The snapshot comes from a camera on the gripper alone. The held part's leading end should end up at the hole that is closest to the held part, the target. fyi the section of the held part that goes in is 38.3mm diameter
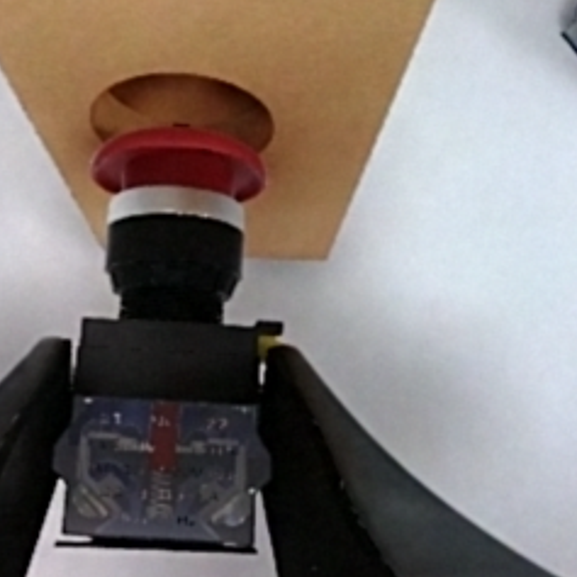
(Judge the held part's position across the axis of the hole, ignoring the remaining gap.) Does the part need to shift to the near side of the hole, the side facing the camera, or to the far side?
near
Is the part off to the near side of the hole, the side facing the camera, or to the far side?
far
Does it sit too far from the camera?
Yes.
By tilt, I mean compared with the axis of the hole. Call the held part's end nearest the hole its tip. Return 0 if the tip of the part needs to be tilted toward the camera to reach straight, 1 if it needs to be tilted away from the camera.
1
